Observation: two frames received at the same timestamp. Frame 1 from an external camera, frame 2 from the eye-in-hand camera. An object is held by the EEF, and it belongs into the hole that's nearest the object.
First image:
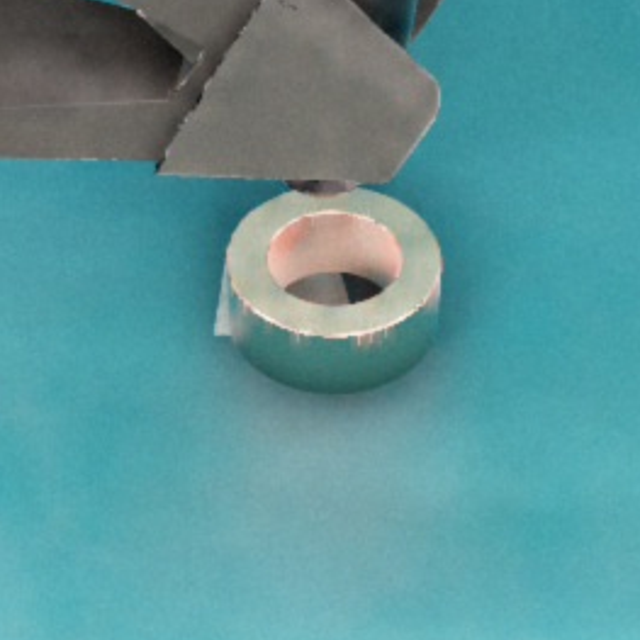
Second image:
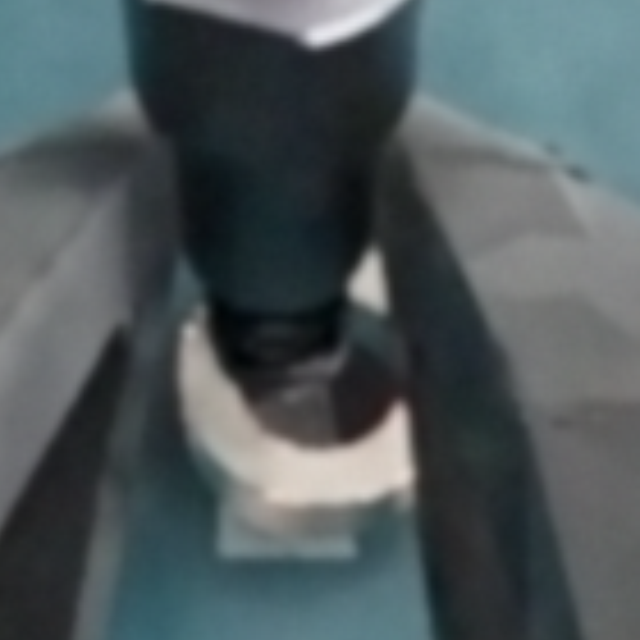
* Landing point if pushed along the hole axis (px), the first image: (316, 235)
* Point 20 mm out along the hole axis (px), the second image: (323, 275)
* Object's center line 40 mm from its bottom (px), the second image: (276, 63)
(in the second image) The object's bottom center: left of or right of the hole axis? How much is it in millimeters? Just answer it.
Left, 3.6 mm
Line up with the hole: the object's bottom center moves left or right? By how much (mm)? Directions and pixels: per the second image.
Right, 3.6 mm
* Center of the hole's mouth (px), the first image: (334, 257)
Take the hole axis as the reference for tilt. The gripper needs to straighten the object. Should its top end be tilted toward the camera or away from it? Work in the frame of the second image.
toward
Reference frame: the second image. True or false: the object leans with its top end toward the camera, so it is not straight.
False
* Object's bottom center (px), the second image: (279, 348)
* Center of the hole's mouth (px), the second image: (321, 369)
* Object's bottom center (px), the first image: (316, 169)
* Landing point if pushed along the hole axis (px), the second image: (280, 393)
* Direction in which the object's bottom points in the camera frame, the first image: [-0.19, 0.66, 0.73]
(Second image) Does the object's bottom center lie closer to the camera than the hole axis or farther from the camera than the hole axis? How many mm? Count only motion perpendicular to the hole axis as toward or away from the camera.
Closer, 2.2 mm
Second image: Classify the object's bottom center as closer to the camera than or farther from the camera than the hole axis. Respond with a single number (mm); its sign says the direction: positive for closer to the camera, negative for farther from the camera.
2.2
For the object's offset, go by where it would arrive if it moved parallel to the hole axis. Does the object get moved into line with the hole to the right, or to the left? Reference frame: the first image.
right
